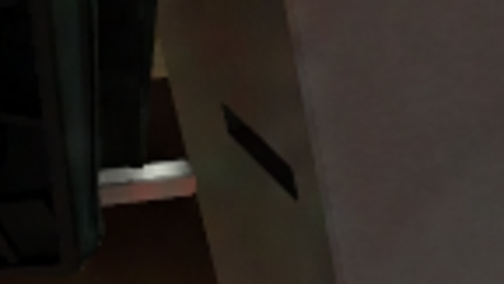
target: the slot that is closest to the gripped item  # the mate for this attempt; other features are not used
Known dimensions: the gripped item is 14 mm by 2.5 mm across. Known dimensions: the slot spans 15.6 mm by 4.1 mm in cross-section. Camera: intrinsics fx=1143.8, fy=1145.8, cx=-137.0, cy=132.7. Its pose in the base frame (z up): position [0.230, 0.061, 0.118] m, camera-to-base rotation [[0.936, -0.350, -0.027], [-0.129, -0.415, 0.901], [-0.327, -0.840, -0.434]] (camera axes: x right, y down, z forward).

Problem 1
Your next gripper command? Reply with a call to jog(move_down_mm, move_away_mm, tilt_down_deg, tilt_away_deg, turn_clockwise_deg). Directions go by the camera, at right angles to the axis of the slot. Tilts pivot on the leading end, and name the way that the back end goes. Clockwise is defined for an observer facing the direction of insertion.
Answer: jog(-0.3, 0.0, 13, 5, -11)
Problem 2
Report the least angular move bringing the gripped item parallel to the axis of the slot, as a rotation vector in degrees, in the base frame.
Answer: [0, -14, 3]
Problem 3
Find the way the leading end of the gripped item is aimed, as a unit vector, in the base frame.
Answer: [0.97, -0.05, -0.24]
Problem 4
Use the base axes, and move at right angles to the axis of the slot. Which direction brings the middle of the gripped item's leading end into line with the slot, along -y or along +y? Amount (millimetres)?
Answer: 0.2 mm +y
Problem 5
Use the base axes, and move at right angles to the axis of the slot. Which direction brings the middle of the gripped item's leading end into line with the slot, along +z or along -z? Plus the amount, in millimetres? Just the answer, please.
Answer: 0.2 mm +z
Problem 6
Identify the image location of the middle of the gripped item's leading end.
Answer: (192, 176)
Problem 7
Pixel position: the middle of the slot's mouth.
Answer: (257, 149)
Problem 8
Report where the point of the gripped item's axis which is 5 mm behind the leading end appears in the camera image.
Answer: (141, 182)
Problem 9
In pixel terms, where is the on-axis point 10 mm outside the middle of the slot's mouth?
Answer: (159, 185)
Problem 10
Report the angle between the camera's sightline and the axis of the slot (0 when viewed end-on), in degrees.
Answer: 74
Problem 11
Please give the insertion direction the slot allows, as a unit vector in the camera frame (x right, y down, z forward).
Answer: [0.94, -0.35, -0.03]
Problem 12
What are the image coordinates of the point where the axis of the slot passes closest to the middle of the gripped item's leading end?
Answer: (191, 173)
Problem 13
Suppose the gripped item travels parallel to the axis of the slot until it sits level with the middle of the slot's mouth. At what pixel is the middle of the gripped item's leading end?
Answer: (259, 151)
